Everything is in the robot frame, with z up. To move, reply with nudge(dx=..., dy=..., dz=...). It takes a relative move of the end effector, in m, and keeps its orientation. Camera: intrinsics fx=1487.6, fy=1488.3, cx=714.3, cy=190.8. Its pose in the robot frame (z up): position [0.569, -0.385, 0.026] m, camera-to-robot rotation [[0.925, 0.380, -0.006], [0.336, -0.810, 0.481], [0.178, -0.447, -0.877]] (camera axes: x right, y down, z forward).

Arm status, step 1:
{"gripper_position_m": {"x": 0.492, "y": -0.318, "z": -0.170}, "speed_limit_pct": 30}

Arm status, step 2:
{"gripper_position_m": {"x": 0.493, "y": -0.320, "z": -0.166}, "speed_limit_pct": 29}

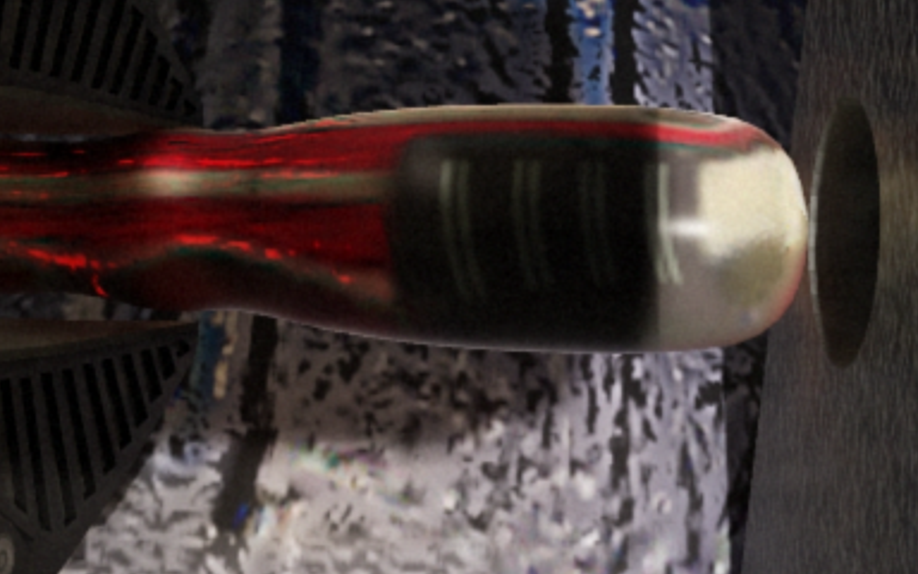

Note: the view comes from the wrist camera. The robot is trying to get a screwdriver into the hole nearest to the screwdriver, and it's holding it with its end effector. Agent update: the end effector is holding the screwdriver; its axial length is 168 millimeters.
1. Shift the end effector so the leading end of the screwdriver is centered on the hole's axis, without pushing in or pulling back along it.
nudge(dx=0.002, dy=-0.005, dz=0.012)

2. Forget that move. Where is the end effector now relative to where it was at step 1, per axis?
{"x": 0.001, "y": -0.002, "z": 0.004}
